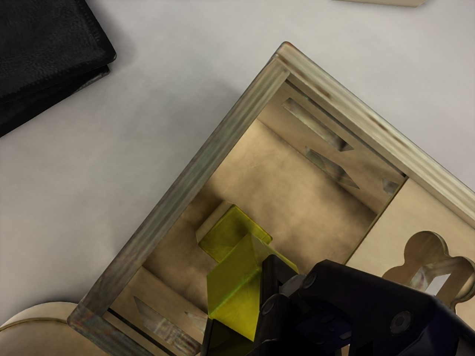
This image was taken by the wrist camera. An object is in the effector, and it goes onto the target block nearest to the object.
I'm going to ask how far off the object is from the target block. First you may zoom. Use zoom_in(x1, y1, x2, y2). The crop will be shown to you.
zoom_in(150, 140, 350, 340)
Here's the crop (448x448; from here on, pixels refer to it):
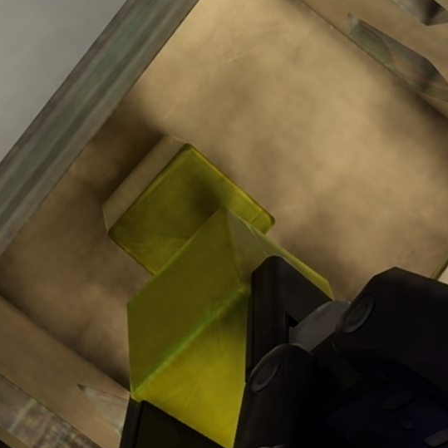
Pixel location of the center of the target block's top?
(192, 228)
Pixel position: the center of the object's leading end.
(227, 291)
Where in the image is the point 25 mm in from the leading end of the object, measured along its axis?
(243, 374)
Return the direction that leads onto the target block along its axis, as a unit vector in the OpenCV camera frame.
[-0.10, 0.00, 0.99]
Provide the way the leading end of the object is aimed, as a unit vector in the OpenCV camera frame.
[-0.09, -0.42, 0.90]
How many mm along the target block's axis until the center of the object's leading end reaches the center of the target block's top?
Hard to tell when looking along the axis: roughly 27 to 54 mm. A look from the side would settle it.
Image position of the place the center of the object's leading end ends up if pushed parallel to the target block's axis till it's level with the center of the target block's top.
(205, 260)
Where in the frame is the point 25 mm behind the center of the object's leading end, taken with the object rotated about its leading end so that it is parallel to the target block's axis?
(246, 318)
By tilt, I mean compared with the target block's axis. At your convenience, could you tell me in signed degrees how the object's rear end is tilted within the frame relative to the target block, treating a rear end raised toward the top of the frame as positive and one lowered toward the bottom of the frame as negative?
-25°
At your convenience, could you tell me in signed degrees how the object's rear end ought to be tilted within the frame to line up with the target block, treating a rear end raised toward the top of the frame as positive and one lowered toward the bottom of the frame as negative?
+25°
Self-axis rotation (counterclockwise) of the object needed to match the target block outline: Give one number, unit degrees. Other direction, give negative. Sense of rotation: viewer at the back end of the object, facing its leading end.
-3
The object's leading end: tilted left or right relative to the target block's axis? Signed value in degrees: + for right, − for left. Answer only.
0
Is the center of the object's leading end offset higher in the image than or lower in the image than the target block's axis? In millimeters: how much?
lower, 8 mm
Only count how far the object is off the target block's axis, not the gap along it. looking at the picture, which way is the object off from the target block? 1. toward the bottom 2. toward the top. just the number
1
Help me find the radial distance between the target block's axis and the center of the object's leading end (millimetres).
8 mm
